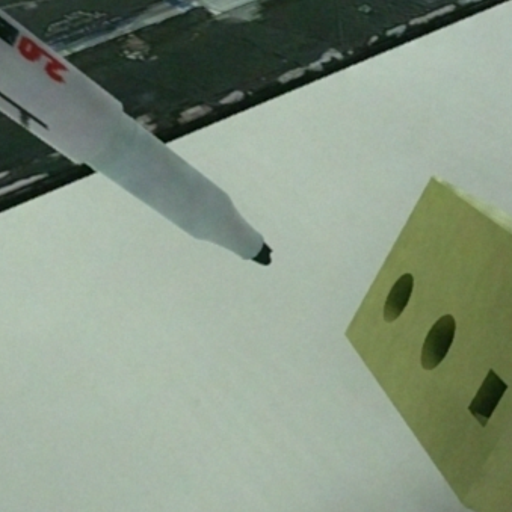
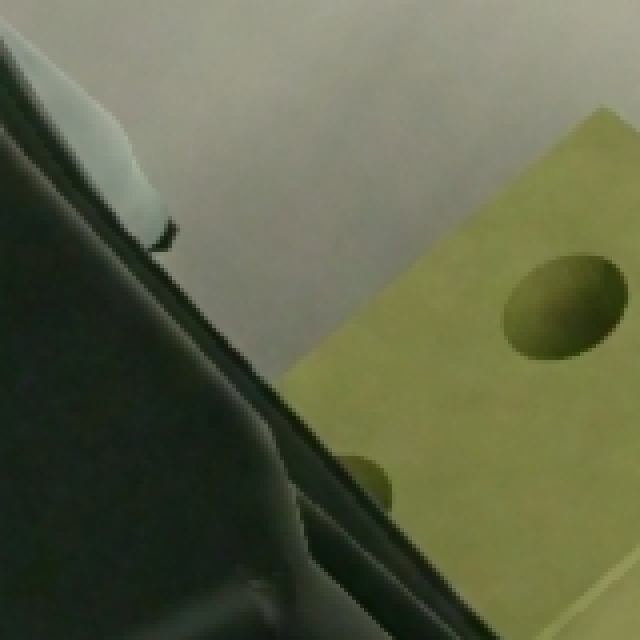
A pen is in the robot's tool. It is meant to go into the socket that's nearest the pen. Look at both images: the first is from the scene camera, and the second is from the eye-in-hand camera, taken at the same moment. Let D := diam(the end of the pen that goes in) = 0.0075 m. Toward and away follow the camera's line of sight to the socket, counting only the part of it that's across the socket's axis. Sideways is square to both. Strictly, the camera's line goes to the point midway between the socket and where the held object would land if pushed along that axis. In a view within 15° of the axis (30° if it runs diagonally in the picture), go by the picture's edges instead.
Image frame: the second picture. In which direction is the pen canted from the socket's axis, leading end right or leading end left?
Right
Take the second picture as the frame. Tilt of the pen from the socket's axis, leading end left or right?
Right
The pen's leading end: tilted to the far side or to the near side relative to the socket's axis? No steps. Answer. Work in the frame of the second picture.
Far side
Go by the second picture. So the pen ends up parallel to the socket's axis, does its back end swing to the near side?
No
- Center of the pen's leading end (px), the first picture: (271, 261)
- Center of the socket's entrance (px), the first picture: (437, 342)
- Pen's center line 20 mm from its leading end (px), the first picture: (171, 187)
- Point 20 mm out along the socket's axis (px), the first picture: (325, 289)
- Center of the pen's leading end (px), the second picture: (164, 243)
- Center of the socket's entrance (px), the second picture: (328, 511)
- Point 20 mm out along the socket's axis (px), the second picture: (212, 336)
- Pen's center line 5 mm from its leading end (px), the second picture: (128, 214)
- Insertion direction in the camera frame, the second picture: [0.29, 0.61, 0.74]
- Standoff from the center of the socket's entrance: 29.2 mm
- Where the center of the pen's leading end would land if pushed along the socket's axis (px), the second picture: (338, 505)
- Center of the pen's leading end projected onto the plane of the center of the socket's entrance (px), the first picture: (436, 339)
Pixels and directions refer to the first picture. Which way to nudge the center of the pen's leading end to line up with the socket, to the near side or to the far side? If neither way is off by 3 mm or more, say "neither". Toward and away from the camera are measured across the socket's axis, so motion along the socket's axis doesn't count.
neither
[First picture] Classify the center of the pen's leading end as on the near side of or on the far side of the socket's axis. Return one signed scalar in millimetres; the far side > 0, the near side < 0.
0.7
